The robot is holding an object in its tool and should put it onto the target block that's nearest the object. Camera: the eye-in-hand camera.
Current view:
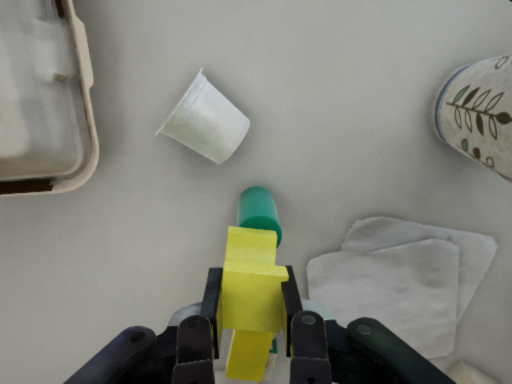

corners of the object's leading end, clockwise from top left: (228, 225), (276, 230), (269, 274), (223, 269)

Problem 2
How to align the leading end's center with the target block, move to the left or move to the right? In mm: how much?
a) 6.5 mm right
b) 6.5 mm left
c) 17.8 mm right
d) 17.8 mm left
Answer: a

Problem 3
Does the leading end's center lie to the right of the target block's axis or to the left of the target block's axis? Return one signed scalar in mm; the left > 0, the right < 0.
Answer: 6.5
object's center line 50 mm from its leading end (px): (251, 290)
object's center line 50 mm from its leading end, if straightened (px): (250, 299)
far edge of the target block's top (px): (260, 257)
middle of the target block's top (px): (259, 236)

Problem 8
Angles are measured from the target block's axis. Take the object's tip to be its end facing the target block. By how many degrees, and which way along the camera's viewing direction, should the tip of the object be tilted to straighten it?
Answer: 5° toward the camera
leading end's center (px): (249, 250)

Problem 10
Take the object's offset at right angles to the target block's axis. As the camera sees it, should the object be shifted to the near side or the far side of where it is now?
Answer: the near side

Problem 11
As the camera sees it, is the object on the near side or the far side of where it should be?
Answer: the far side

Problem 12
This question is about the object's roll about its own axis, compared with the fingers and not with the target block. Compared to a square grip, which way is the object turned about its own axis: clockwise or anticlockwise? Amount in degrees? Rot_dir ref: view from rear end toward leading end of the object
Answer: clockwise, 8°
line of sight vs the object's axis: 22°
